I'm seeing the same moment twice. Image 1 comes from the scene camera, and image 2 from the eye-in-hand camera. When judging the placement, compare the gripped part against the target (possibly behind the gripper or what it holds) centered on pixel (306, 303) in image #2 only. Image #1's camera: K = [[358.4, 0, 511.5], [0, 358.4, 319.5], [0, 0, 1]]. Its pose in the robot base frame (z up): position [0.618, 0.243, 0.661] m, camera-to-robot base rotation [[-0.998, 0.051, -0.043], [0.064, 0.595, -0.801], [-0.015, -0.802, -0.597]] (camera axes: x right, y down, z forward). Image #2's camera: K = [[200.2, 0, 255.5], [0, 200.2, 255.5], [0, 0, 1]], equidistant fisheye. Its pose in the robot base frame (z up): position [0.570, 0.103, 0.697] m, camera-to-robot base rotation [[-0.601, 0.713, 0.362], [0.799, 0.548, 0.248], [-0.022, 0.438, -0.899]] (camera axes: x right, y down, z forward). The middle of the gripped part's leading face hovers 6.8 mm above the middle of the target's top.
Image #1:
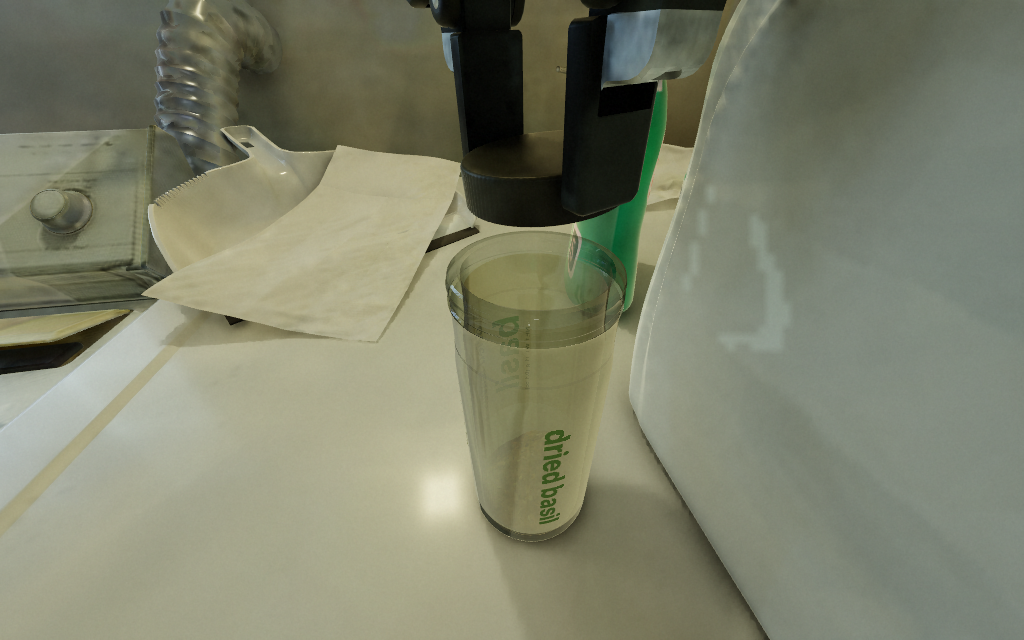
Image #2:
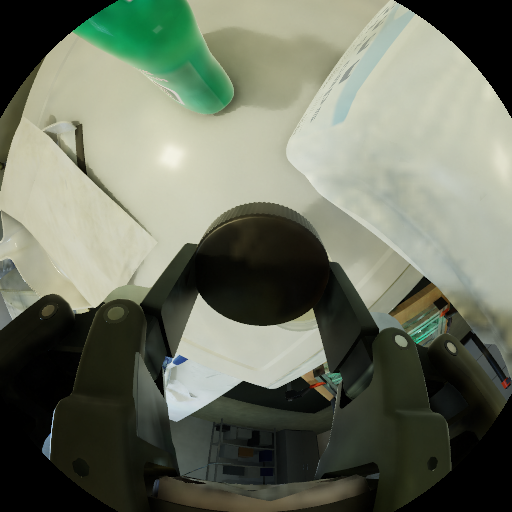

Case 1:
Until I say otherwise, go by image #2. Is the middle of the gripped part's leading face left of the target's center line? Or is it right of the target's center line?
Left
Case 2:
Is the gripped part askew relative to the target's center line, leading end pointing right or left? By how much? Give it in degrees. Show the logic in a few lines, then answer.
Leading end at x=261, y=262
10 mm back along its center line: x=260, y=277
If it were straight, that would be at x=261, y=275
The difference has a component of 1.5 px left
At about 2.71 px/mm, that's 1.5 / 2.71 = 0.6 mm
Its tail end leans asin(0.6 / 10) = 3° that way, so its leading end points right
Final answer: Right, 3 degrees
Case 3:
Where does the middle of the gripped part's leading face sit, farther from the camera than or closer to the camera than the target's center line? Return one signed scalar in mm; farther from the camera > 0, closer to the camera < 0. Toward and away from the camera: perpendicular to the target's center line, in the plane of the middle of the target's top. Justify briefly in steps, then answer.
Image #2: leading end at x=261, y=262, target at x=306, y=303
Image #1: leading end at x=545, y=193, target at x=535, y=264
Let g be the gap along the axis, d the offset away from image #2's camera, and s the offset to the right in image #2
s ≈ -16.7 mm
In image #2 it looks -20.8 mm out along the axis: 0.66 g + 0.74 d + 0.09 s = -20.8
In image #1 it looks 22.8 mm out along the axis: 0.88 g - 0.4 d - 0.25 s = 22.8
Solving: g = 6.6 mm, d = -32.0 mm
Final answer: -32.0
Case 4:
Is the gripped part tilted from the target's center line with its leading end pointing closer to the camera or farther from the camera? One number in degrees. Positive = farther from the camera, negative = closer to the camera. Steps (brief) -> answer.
Leading end at x=261, y=262
10 mm back along its center line: x=260, y=277
If it were straight, that would be at x=261, y=275
The difference has a component of 2.0 px farther from the camera
At about 2.34 px/mm, that's 2.0 / 2.34 = 0.9 mm
Its tail end leans asin(0.9 / 10) = 5° that way, so its leading end points closer to the camera
Final answer: -5
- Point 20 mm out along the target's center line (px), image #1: x=537, y=183
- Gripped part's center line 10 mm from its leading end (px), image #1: x=544, y=160
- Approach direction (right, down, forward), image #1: [0.02, 0.80, 0.60]
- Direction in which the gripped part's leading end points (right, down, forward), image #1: [0.11, 0.77, 0.62]
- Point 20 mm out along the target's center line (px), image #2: x=314, y=331
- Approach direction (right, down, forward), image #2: [0.02, -0.44, 0.90]
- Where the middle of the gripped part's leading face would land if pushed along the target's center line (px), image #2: x=261, y=255
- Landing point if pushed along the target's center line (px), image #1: x=545, y=213
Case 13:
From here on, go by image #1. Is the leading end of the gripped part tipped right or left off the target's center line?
Right
